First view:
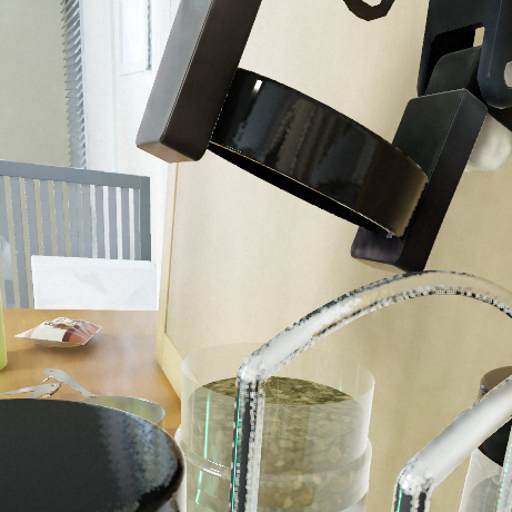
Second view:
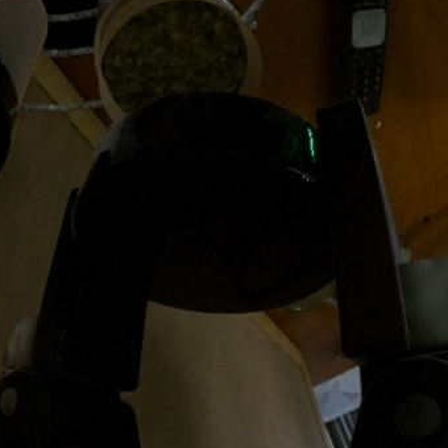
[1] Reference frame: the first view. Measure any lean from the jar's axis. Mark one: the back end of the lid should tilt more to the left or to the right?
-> left
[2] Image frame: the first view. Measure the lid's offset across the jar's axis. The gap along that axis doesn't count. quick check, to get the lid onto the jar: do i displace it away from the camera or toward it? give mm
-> toward the camera, 6.5 mm
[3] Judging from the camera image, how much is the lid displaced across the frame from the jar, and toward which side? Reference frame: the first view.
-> 1.0 mm toward the right
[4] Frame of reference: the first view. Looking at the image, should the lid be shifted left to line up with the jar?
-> Yes
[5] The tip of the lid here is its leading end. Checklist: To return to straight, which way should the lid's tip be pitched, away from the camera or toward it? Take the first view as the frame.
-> The tip should be pitched 7° away from the camera.
